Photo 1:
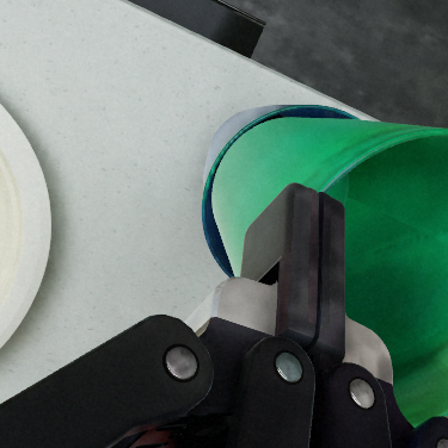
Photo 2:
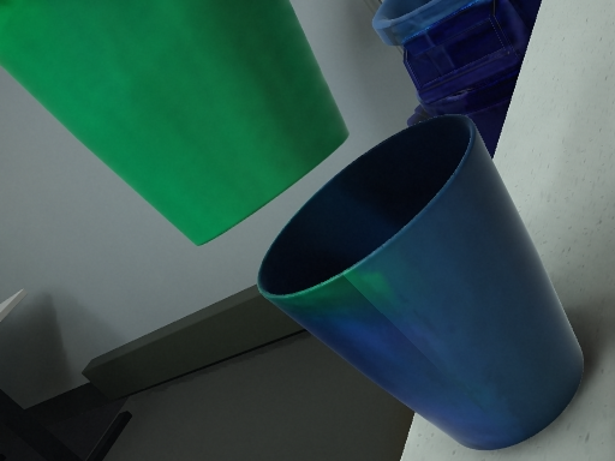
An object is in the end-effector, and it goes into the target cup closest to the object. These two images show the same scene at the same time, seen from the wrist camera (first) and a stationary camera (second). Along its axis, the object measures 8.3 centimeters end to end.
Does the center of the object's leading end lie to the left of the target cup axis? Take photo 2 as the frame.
yes

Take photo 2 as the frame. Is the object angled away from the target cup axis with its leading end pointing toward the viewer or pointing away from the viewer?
toward

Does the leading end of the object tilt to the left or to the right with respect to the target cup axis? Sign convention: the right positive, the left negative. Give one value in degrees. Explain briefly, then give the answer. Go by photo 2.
Leading end at (273, 189)
50 mm back along its center line: (159, 34)
If it were straight, that would be at (145, 41)
The difference has a component of 14.3 px to the right
At about 3.92 px/mm, that's 14.3 / 3.92 = 3.6 mm
Its tail end leans asin(3.6 / 50) = 4° that way, so its leading end points to the left
Answer: -4

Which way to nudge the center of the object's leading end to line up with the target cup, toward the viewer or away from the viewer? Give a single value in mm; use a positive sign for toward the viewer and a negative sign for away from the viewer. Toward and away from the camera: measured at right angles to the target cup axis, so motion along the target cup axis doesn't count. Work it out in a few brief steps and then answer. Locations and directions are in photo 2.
Photo 2: leading end at (273, 189), target cup at (358, 201)
Photo 1: leading end at (282, 190), target cup at (304, 207)
Let g be the gap along the axis, d the offset away from photo 2's camera, and s the offset to the right in photo 2
s ≈ -16.4 mm
In photo 2 it looks 17.1 mm out along the axis: 0.95 g + 0.31 d + 0.01 s = 17.1
In photo 1 it looks -1.5 mm across the axis (right is positive): 0.87 d - 0.49 s = -1.5
Solving: g = 21.7 mm, d = -11.0 mm
Answer: -11.0
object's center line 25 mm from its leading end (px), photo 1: (314, 213)
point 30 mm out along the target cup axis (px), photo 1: (328, 232)
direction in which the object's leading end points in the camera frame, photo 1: [-0.38, -0.27, 0.88]
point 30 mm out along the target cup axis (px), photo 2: (294, 122)
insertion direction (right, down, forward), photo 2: [0.62, 0.72, 0.30]
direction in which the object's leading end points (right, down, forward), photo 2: [0.58, 0.80, 0.15]
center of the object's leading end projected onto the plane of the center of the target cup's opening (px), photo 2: (322, 246)
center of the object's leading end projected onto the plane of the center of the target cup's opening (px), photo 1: (268, 174)

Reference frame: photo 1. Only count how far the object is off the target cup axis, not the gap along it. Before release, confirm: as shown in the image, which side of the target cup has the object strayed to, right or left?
Left
